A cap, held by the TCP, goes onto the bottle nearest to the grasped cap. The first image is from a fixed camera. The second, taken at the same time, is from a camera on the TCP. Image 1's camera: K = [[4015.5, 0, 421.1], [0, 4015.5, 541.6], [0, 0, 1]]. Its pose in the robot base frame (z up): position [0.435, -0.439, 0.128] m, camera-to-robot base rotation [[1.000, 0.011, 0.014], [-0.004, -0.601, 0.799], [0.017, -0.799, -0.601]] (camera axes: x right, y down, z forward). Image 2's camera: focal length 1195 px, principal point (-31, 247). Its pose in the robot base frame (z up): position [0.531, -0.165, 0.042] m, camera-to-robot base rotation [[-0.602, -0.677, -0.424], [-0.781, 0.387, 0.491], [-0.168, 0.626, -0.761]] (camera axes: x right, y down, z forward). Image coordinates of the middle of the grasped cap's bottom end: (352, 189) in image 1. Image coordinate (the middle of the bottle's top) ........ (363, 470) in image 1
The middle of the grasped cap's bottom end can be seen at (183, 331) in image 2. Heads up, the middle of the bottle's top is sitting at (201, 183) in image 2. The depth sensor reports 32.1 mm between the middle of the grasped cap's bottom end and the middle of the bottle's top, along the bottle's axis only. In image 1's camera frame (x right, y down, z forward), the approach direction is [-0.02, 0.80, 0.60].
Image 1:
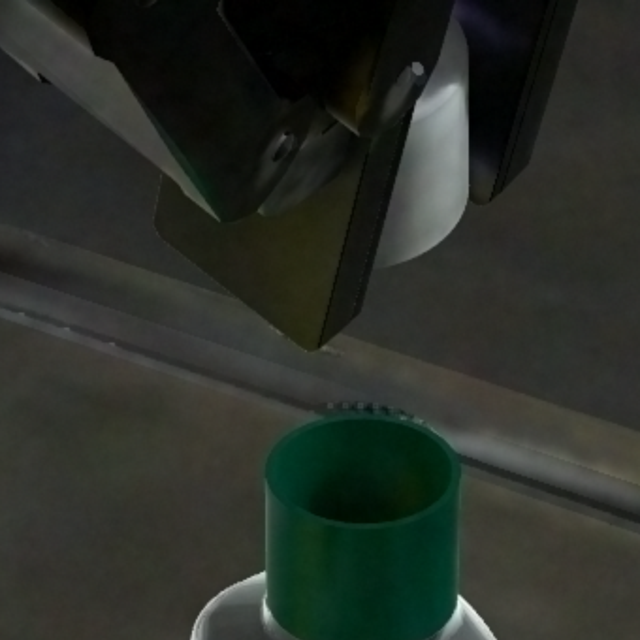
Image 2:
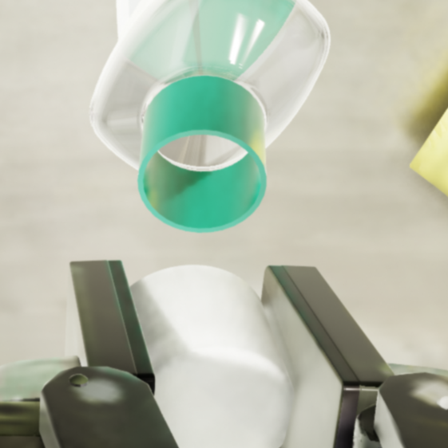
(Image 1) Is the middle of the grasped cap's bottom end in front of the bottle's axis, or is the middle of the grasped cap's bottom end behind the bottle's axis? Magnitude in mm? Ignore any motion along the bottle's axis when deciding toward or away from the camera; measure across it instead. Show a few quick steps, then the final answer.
Image 1: leading end at (352, 189), bottle at (363, 470)
Image 2: leading end at (183, 331), bottle at (201, 183)
Let g be the gap along the axis, d the offset away from image 1's camera, and s the offset to the right in image 1
s ≈ -1.3 mm
In image 1 it looks 27.7 mm out along the axis: 0.81 g + 0.59 d = 27.7
In image 2 it looks -1.7 mm across the axis (right is positive): -0.84 d - 0.54 s = -1.7
Solving: g = 32.1 mm, d = 2.9 mm
Answer: behind, 2.9 mm
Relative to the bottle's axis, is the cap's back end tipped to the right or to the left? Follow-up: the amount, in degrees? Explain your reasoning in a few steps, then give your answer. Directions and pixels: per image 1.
Leading end at (352, 189)
10 mm back along its center line: (350, 115)
If it were straight, that would be at (353, 101)
The difference has a component of 2.4 px to the left
At about 10.32 px/mm, that's 2.4 / 10.32 = 0.2 mm
Its back end leans asin(0.2 / 10) = 1° that way, so its leading end points to the right
Answer: left, 1 degree
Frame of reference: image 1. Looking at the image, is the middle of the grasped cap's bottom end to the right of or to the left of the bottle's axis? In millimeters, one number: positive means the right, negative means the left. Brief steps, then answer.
Leading end at (352, 189), bottle at (363, 470)
Gap along the axis ≈ 32.1 mm
Pushed straight on, it lands at (350, 453)
Its miss has a component of 12.6 px to the left
Scale that way ≈ 9.69 px/mm
Offset = 12.6 / 9.69 = 1.3 mm
Answer: -1.3
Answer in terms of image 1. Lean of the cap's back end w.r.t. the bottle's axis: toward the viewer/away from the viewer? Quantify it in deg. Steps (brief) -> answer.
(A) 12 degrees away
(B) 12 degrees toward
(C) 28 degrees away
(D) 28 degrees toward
If it were straight, the cap would be seen about 58° from end-on
It's seen about 46° from end-on
Its back end leans 58 - 46 = 12° toward the viewer, so its leading end points away from the viewer
Answer: B
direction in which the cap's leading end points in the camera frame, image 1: [0.01, 0.65, 0.76]
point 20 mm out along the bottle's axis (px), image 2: (198, 262)
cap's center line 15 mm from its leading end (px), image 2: (203, 401)
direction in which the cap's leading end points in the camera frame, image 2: [-0.02, -0.54, 0.84]
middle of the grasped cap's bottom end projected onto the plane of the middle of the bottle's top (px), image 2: (190, 196)
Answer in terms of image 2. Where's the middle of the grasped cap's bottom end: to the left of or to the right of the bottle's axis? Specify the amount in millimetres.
left, 1.7 mm
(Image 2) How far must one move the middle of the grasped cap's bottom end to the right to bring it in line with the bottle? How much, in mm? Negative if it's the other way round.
1.7
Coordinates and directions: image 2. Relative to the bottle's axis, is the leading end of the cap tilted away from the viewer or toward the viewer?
away
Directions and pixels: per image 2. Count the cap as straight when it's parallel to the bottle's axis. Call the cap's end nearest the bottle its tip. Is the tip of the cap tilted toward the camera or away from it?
away
